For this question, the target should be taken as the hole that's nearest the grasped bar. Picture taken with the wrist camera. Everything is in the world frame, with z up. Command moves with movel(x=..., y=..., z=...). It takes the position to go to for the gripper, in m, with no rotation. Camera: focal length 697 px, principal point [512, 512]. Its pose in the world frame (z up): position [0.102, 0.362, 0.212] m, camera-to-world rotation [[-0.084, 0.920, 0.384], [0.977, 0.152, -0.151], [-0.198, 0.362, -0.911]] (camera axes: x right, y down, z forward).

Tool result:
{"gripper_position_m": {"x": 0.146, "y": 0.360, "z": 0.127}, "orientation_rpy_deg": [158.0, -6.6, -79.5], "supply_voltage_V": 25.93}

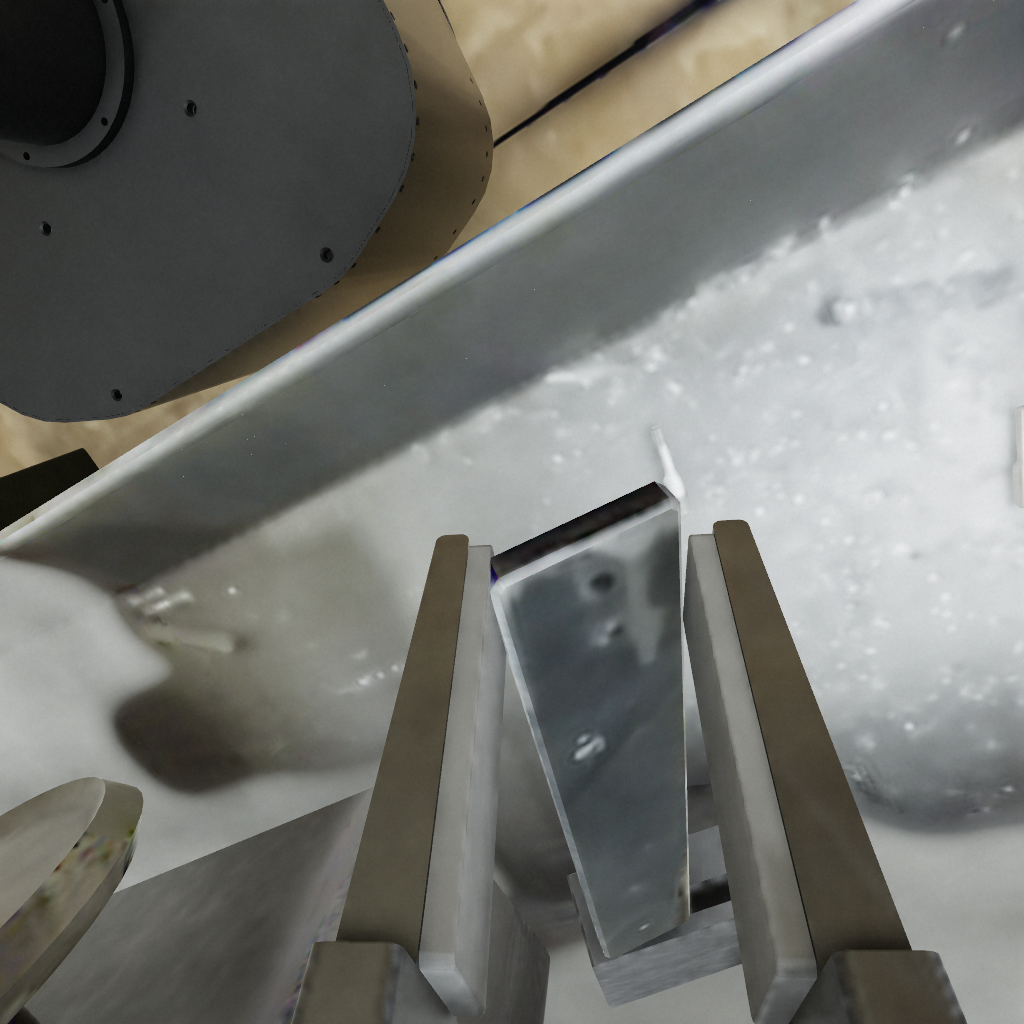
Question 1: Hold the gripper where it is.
movel(x=0.146, y=0.360, z=0.127)
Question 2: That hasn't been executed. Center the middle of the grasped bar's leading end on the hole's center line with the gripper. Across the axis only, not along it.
movel(x=0.139, y=0.373, z=0.118)
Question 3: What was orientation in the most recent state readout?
[158.0, -6.6, -79.5]
